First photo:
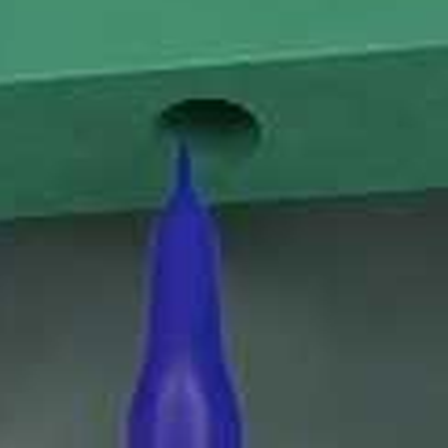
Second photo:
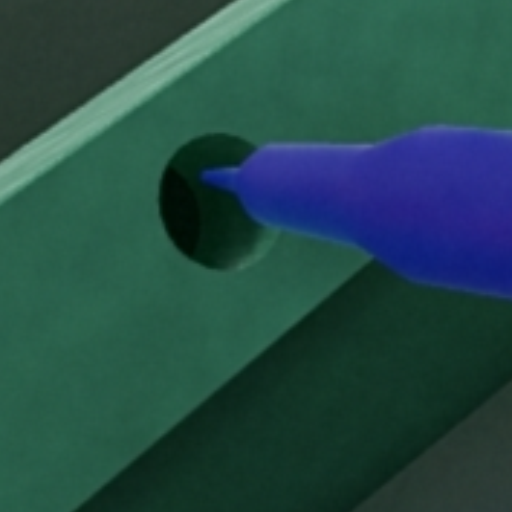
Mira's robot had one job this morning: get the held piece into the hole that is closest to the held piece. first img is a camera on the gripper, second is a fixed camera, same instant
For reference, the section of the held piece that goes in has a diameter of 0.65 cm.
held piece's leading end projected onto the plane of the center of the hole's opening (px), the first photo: [184, 115]
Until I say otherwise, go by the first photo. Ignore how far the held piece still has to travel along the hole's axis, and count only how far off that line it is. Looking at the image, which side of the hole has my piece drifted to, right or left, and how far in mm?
Left, 2.1 mm
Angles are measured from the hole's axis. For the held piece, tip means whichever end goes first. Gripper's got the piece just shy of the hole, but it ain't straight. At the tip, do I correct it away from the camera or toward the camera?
Away
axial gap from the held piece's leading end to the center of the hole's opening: 3.6 mm
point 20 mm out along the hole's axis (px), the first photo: [203, 307]
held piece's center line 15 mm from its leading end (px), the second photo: [324, 191]
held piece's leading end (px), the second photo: [206, 176]
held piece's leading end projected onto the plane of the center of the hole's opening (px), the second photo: [185, 181]
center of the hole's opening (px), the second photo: [222, 201]
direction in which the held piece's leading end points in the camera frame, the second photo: [-0.71, -0.09, 0.70]
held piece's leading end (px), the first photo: [183, 144]
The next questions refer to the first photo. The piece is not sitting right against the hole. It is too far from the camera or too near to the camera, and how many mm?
Too near to the camera, by 2.7 mm.
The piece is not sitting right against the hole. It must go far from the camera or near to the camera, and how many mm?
Far from the camera, by 2.7 mm.
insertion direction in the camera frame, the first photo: [0.02, -0.82, 0.57]
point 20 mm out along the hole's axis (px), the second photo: [354, 172]
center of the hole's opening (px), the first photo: [205, 134]
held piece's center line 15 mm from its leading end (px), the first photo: [183, 293]
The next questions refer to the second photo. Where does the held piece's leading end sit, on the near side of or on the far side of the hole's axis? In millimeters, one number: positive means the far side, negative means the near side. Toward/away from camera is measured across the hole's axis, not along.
-2.7
